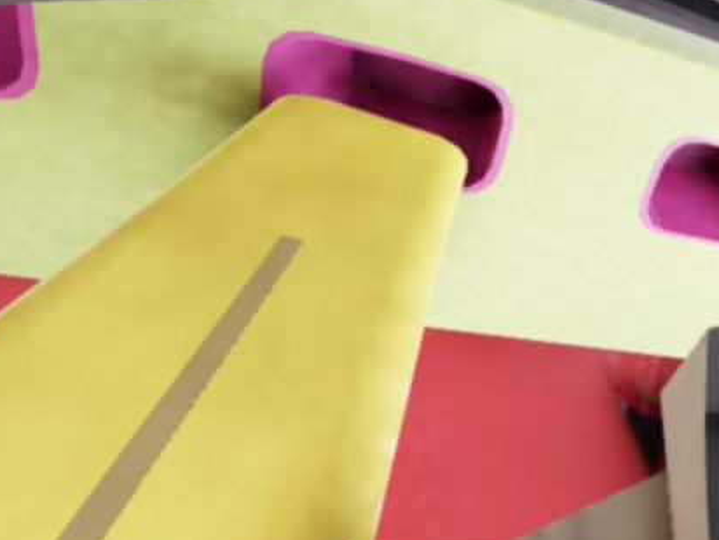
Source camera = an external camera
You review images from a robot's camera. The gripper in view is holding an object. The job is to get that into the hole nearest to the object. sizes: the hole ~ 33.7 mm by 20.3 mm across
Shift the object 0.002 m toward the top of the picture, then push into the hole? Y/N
No. Swing the object's rear end 6° right and 10° toward the top of the picture, pivoting on its leading end. Twist it 6° counterclockwise, as seen from its rear end. Then make that move, and slide it straight in.
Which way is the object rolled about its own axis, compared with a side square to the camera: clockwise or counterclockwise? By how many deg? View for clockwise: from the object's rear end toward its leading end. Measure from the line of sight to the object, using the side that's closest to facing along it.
counterclockwise, 14°
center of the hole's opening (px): [392, 119]
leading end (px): [380, 143]
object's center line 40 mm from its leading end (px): [207, 409]
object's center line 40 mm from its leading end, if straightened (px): [230, 352]
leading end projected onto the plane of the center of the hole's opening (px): [387, 133]
